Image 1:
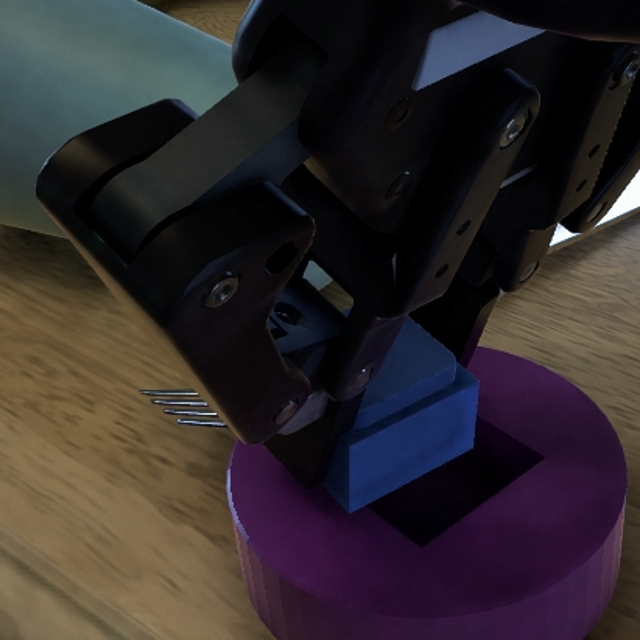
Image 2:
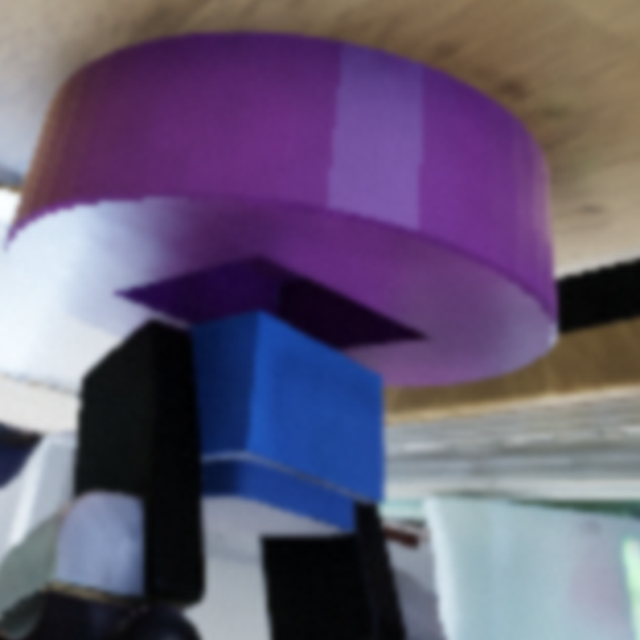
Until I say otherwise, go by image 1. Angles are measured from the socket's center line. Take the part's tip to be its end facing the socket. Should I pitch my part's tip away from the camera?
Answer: No.
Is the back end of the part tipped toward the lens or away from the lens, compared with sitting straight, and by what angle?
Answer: Toward the lens, 4°
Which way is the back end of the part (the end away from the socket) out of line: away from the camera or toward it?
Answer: Toward it
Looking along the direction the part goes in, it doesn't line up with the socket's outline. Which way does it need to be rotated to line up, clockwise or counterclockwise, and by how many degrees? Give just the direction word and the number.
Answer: counterclockwise 6
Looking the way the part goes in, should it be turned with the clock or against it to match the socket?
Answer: Against it
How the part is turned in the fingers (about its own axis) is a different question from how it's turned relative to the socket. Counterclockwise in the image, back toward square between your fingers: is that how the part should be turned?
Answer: Yes
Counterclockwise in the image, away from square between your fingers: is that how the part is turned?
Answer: No
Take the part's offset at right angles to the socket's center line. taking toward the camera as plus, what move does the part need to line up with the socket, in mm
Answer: +4 mm
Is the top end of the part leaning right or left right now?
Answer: Right
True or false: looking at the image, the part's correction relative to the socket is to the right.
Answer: True
